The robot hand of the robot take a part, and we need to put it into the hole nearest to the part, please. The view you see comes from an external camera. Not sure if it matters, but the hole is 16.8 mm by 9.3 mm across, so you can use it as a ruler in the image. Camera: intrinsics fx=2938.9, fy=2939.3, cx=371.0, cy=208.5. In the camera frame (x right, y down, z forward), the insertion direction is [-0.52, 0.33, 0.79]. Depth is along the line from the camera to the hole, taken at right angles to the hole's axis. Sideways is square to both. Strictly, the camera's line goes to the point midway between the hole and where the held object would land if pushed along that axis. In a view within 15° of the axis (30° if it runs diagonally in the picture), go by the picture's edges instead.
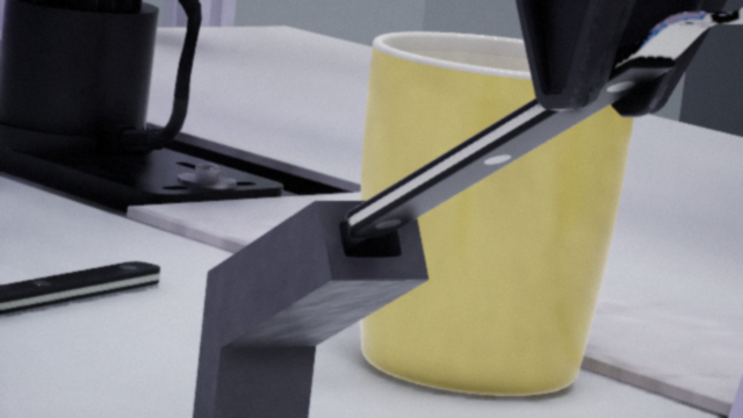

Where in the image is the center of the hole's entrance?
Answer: [370, 239]
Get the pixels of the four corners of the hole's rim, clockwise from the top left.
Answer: [337, 221], [395, 221], [402, 257], [344, 257]
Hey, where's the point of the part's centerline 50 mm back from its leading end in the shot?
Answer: [473, 160]
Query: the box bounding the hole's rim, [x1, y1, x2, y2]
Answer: [337, 221, 402, 257]
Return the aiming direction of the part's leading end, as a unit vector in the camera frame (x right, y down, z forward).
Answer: [-0.53, 0.32, 0.79]
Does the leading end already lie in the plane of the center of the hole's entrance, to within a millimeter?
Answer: Yes
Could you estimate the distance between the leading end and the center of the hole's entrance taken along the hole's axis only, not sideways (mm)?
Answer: 0.5 mm
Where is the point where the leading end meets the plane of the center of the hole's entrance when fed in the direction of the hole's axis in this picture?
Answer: [358, 229]
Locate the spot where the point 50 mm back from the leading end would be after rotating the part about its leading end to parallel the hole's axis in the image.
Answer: [471, 158]
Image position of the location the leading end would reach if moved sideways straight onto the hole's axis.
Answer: [371, 238]
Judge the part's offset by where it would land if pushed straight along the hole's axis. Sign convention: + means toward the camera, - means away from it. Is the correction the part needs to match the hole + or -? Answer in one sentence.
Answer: The correction is -.
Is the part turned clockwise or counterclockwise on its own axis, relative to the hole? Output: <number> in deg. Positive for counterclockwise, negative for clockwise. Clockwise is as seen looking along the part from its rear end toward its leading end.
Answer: 2
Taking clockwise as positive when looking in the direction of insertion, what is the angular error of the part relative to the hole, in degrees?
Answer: -2°
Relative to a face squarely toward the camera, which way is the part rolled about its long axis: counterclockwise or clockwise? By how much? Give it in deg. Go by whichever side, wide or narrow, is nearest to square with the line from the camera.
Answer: Clockwise, 23°
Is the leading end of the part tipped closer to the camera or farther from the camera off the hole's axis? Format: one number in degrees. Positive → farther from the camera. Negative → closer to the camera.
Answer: 0
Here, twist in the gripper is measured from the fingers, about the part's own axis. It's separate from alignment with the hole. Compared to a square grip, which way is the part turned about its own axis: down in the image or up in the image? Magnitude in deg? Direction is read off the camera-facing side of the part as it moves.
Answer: Down, 3°
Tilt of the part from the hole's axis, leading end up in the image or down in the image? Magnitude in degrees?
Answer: Up, 1°
